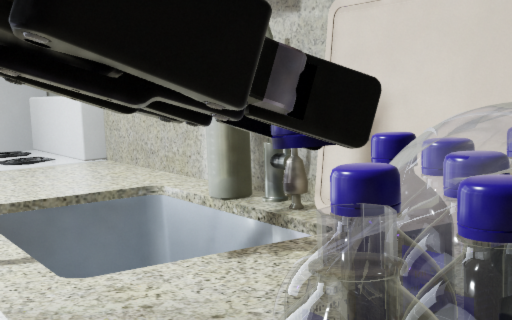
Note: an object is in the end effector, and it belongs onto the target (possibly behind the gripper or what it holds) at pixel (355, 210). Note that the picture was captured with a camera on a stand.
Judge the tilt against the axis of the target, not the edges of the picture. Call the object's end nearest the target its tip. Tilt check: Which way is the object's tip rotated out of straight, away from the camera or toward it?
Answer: The tip is rotated 3° toward the camera.

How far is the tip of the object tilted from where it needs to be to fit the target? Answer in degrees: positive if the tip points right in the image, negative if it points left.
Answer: +3°

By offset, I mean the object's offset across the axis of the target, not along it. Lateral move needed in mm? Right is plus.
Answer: 10.4 mm

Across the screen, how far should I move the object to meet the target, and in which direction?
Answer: 10.4 mm to the right
